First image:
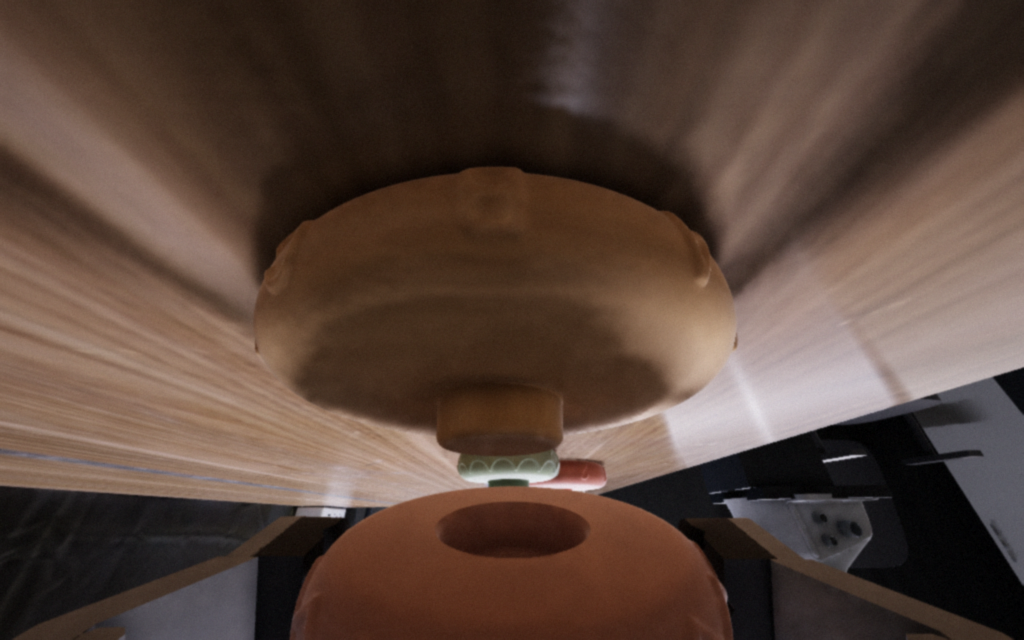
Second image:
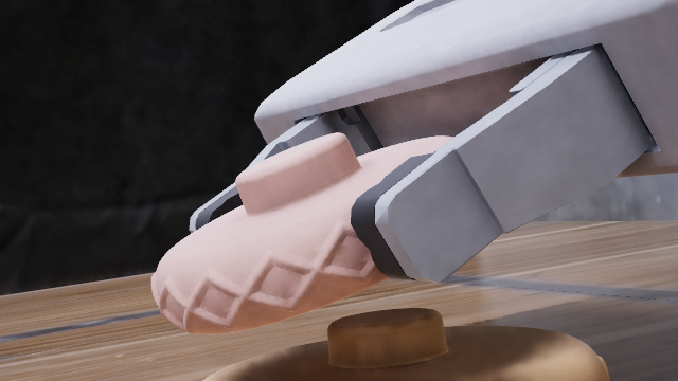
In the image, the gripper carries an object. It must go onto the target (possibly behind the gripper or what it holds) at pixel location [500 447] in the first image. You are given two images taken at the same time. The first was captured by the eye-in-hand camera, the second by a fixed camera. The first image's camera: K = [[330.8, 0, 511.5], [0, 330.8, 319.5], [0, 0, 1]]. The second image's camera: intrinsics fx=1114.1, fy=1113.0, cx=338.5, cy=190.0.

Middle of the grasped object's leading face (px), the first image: [512, 523]
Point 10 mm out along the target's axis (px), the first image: [499, 503]
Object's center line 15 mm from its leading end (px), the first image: [512, 607]
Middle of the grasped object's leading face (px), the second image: [335, 265]
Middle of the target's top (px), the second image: [383, 316]
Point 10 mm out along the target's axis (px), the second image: [378, 272]
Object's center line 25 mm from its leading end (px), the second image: [291, 159]
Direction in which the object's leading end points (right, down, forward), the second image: [0.38, 0.91, 0.14]
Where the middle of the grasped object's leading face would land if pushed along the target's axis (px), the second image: [342, 326]
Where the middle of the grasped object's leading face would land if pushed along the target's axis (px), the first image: [511, 456]
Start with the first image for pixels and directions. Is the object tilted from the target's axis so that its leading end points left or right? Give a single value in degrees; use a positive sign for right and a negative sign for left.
0
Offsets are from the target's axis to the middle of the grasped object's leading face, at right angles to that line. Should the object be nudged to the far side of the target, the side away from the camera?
No
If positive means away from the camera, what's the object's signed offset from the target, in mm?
+11.4 mm
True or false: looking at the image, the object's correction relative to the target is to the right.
False
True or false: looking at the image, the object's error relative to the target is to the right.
True
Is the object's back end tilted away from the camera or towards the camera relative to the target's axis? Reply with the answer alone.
Away
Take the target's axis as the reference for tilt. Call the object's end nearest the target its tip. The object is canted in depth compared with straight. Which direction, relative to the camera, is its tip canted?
Toward the camera
